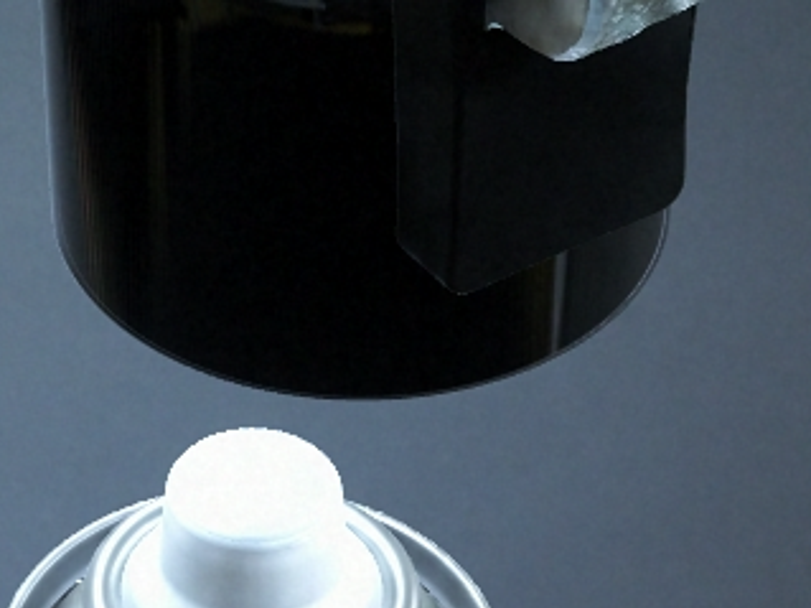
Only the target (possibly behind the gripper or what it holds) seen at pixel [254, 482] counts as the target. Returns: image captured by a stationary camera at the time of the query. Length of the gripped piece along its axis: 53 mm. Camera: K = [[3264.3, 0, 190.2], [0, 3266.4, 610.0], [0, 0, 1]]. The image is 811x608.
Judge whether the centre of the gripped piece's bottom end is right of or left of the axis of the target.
right
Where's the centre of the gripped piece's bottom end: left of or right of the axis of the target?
right
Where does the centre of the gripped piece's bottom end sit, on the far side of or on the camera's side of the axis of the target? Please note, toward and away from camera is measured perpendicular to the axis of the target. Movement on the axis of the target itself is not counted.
camera's side
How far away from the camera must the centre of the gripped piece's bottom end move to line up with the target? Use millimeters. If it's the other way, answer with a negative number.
1
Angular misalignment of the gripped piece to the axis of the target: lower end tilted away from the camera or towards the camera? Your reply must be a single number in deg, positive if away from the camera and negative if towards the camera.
1
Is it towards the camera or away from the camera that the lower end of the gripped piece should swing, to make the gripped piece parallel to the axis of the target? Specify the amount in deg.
1 degree towards
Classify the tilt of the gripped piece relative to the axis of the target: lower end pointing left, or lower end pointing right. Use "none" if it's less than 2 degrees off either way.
none
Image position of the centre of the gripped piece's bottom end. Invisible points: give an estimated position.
(359, 194)
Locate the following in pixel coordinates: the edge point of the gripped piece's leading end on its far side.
(362, 12)
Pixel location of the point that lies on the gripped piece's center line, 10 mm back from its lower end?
(361, 100)
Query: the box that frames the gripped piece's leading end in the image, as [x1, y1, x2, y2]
[52, 12, 670, 403]
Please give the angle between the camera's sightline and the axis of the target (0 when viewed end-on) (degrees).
48
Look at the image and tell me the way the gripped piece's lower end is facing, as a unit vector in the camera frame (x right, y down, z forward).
[0.02, 0.70, 0.72]
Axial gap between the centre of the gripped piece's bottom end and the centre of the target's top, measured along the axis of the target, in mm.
34 mm
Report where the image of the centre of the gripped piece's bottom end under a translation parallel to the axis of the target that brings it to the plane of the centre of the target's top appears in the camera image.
(345, 491)
